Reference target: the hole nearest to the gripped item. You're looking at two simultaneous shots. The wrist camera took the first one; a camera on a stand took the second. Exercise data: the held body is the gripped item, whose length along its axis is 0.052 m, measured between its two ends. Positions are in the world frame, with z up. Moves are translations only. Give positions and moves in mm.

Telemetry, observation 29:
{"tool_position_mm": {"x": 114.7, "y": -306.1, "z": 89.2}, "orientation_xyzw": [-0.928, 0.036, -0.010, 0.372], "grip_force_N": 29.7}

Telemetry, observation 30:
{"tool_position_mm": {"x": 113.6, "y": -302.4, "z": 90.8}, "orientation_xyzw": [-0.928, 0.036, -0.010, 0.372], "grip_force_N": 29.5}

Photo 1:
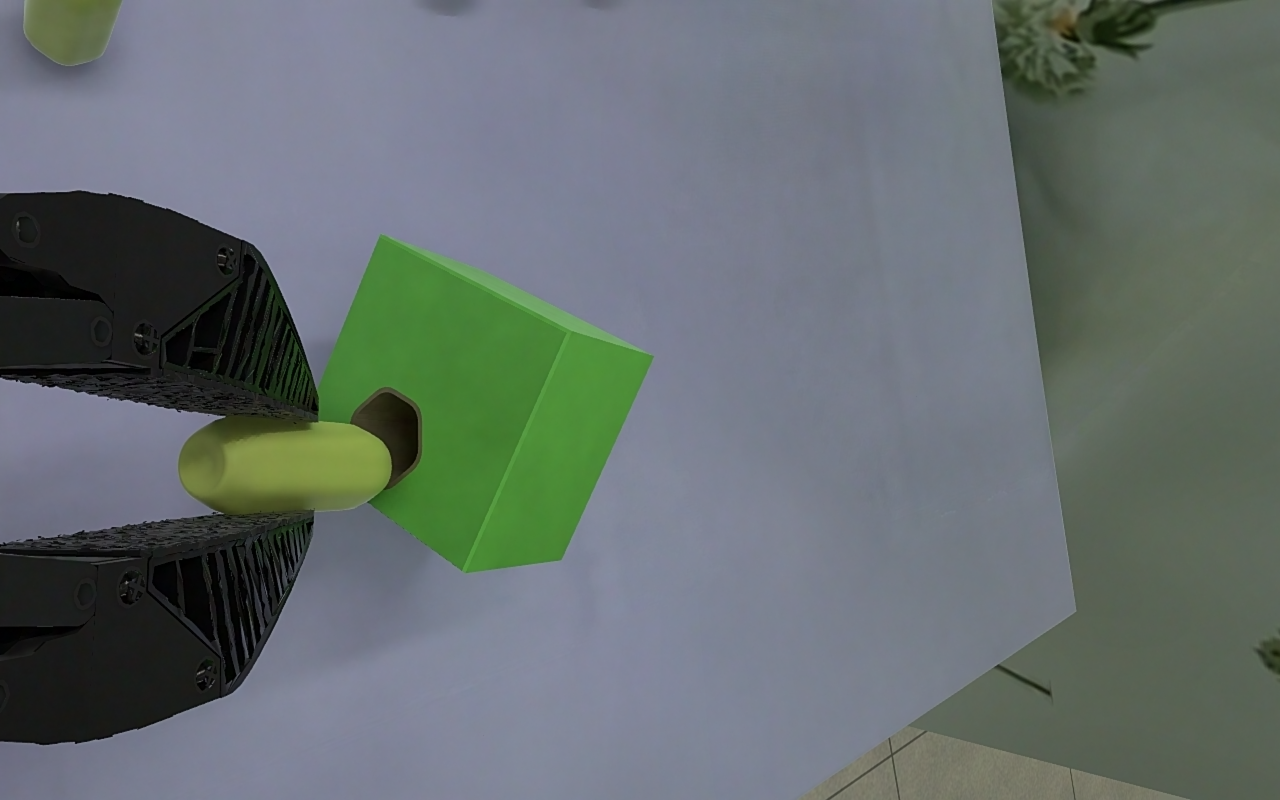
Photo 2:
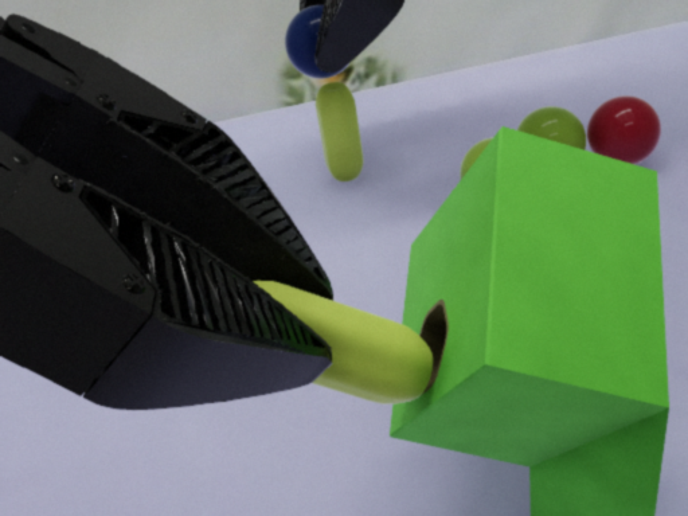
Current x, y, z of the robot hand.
{"x": 113.6, "y": -302.4, "z": 90.8}
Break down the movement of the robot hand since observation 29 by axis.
{"x": -1.1, "y": 3.7, "z": 1.6}
